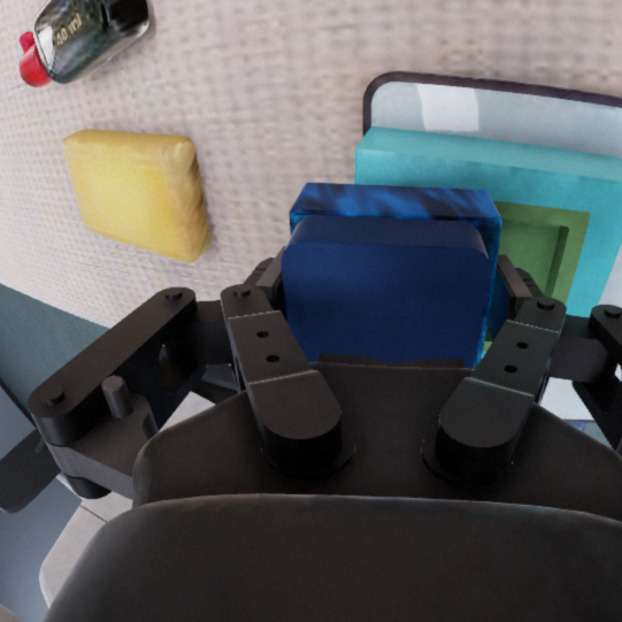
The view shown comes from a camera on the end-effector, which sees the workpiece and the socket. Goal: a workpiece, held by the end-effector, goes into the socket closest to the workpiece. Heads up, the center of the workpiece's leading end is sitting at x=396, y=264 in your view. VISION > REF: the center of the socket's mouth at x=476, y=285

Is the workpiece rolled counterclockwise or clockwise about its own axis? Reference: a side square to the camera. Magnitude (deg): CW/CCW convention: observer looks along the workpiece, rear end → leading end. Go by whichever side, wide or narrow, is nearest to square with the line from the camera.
Clockwise, 2°
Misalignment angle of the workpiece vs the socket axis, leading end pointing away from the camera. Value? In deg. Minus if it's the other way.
6
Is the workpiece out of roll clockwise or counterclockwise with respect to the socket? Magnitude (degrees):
0°
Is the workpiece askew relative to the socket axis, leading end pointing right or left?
Left
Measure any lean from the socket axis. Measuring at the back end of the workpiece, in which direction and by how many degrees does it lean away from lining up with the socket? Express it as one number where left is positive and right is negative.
-9°
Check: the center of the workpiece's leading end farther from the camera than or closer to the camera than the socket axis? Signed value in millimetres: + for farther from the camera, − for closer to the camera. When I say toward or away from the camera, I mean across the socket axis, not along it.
-17.7
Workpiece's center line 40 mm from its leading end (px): x=394, y=334
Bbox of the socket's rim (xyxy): [392, 205, 575, 346]
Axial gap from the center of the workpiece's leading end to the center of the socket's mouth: 17.7 mm
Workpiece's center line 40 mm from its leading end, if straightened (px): x=371, y=340
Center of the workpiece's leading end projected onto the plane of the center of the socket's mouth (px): x=403, y=239
